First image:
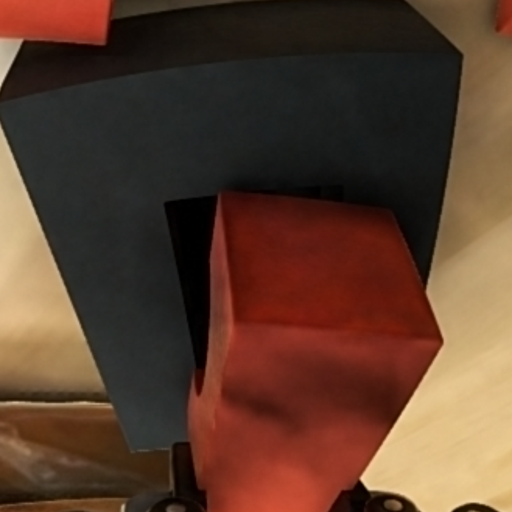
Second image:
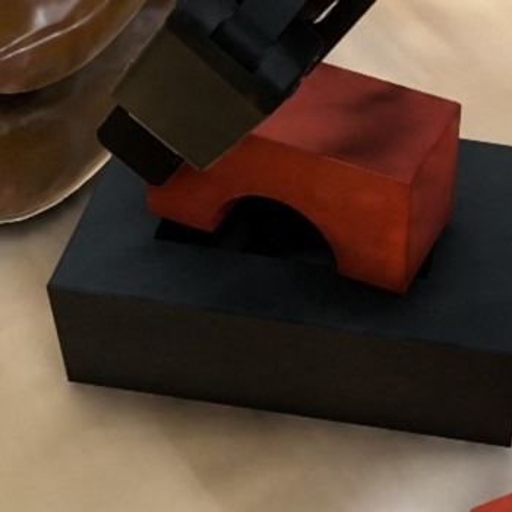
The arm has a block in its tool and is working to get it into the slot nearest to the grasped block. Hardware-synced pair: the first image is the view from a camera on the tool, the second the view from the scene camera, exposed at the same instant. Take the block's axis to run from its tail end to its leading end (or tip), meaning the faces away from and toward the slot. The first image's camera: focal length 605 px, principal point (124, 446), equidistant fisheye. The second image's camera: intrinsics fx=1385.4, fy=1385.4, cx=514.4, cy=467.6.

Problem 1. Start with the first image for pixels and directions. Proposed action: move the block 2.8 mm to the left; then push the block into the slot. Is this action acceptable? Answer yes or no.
No. Roll the block 12.3° anticlockwise, as seen from its tail end. Then make that move, and push it straight in.

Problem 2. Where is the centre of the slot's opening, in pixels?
(262, 316)

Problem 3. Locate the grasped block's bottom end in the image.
(275, 322)

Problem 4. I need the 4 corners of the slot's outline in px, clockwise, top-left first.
(163, 201), (343, 184), (327, 398), (203, 409)

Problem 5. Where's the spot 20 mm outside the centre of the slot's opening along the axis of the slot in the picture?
(272, 380)

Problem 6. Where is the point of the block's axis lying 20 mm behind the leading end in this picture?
(284, 387)

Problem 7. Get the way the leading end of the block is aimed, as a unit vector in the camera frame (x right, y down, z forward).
[0.04, -0.85, 0.53]

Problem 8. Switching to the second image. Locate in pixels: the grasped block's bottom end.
(303, 214)

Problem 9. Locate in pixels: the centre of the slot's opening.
(304, 215)

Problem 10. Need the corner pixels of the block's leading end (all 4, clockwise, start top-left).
(211, 140), (452, 215), (403, 296), (148, 214)

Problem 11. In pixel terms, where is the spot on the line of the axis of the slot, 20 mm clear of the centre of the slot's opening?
(302, 157)

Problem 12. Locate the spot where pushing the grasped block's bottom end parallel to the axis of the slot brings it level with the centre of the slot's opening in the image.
(303, 222)

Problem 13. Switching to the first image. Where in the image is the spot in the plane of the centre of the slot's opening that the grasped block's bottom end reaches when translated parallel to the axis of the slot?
(273, 314)
